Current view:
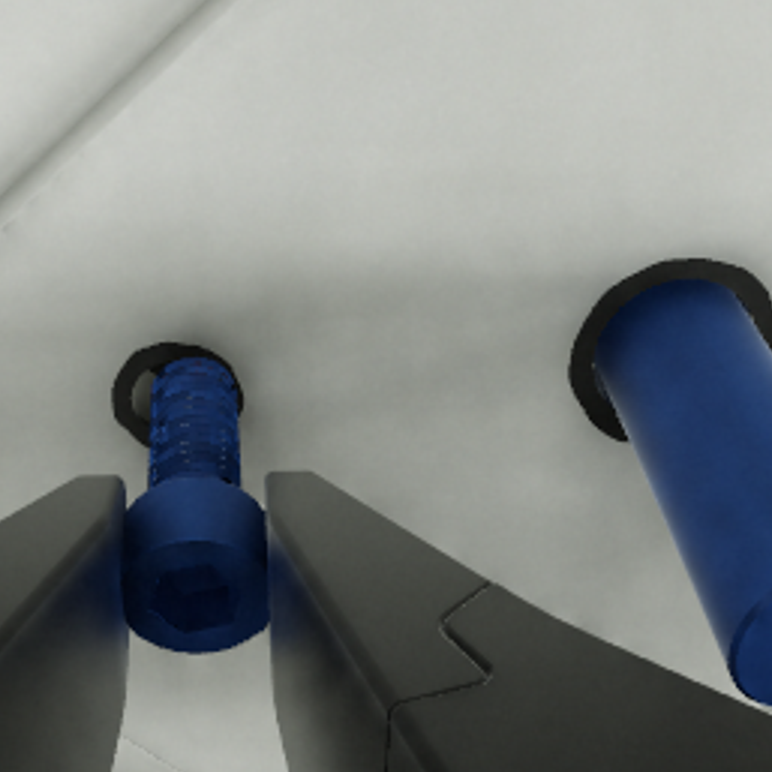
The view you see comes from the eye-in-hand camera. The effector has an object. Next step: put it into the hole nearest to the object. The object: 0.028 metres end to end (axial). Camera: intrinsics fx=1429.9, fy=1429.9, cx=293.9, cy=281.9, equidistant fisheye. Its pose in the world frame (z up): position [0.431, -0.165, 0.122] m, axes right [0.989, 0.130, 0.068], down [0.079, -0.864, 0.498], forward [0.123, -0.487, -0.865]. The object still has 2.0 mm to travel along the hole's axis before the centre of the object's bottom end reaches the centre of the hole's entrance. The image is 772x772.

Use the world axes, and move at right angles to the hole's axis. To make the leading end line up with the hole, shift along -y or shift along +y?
-y
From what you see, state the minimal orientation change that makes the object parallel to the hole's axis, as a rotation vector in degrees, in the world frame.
[-1, 0, 0]
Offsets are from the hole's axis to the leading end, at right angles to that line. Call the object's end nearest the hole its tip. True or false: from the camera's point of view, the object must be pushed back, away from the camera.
True
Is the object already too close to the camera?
Yes
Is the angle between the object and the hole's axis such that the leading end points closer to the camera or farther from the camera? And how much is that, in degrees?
1.3° closer
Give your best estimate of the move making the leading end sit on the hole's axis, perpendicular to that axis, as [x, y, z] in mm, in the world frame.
[-1.4, -2.2, 0.0]
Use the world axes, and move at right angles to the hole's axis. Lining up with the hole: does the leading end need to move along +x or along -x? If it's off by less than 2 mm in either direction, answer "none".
none
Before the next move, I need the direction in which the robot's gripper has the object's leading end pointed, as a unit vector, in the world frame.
[0.00, 0.02, -1.00]
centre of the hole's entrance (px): (177, 398)
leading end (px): (193, 392)
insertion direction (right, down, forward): [-0.07, -0.50, 0.86]
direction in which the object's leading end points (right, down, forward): [-0.06, -0.52, 0.85]
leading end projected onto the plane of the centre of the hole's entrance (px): (193, 381)
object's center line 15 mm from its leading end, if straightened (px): (195, 491)
